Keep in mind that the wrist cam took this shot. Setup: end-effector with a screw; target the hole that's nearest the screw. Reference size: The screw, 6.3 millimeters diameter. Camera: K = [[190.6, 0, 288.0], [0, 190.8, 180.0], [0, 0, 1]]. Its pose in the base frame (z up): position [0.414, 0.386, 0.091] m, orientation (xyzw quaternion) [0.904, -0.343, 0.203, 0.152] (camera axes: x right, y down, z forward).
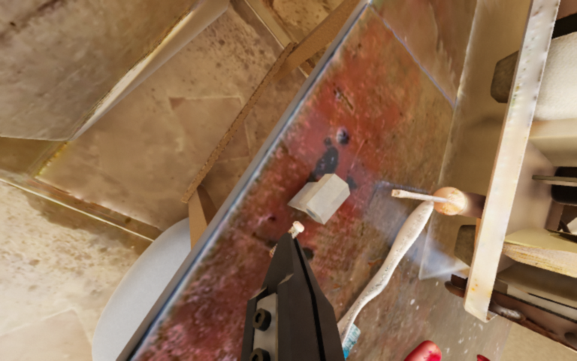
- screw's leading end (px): (300, 223)
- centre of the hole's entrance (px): (311, 213)
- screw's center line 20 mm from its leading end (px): (276, 251)
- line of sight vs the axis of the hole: 77°
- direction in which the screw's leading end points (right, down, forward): [0.67, -0.75, -0.01]
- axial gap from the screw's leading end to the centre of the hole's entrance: 7.4 mm
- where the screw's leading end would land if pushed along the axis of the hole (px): (310, 213)
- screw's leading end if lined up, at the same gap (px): (301, 223)
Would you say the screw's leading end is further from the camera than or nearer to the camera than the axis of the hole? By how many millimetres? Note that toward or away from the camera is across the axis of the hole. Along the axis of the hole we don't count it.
Can't tell exactly from this view: probably between 1.0 mm further and 11.0 mm further. I'd look again from closer, or from another side.
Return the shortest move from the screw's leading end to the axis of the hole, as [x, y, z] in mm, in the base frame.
[0.0, 1.3, 2.2]
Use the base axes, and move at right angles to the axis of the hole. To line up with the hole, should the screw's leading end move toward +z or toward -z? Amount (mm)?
+z, 2.2 mm
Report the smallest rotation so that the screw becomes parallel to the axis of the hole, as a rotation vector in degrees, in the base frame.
[0, 13, -10]
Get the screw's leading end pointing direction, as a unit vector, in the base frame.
[0.96, 0.17, 0.23]
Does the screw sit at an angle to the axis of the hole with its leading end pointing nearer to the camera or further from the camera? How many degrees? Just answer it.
nearer, 16°
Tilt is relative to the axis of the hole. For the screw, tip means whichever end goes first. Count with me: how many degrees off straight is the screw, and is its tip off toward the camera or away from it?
16 degrees, toward the camera.
